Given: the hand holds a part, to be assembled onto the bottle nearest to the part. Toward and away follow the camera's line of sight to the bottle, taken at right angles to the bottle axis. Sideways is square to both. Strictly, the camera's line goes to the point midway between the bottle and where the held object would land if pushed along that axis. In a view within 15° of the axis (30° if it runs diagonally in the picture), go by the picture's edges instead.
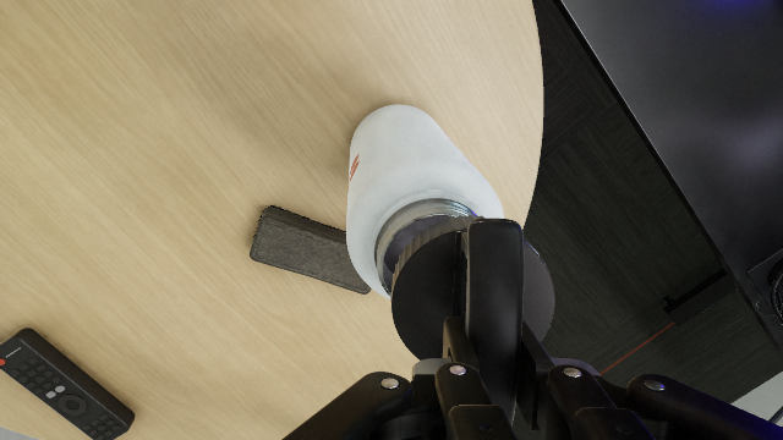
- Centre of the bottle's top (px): (437, 266)
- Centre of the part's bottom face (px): (465, 285)
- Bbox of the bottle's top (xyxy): [378, 213, 493, 315]
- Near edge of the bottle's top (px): (417, 216)
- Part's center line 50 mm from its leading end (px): (485, 343)
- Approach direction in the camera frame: [-0.07, -0.39, 0.92]
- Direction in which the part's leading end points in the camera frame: [0.02, -0.27, 0.96]
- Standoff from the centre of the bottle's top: 17 mm
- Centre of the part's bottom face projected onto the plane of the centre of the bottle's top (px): (458, 267)
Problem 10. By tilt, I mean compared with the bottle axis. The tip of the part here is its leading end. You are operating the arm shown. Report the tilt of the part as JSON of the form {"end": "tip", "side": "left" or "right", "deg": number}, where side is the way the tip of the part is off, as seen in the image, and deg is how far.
{"end": "tip", "side": "right", "deg": 2}
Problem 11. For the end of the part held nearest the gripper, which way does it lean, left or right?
left
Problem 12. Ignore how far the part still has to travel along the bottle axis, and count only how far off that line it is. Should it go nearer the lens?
Yes
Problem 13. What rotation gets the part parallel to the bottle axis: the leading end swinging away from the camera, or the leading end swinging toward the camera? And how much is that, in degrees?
Toward, 8 deg
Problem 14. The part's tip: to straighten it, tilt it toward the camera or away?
Toward, by 8°.
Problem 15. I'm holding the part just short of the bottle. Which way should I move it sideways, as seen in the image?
Left.
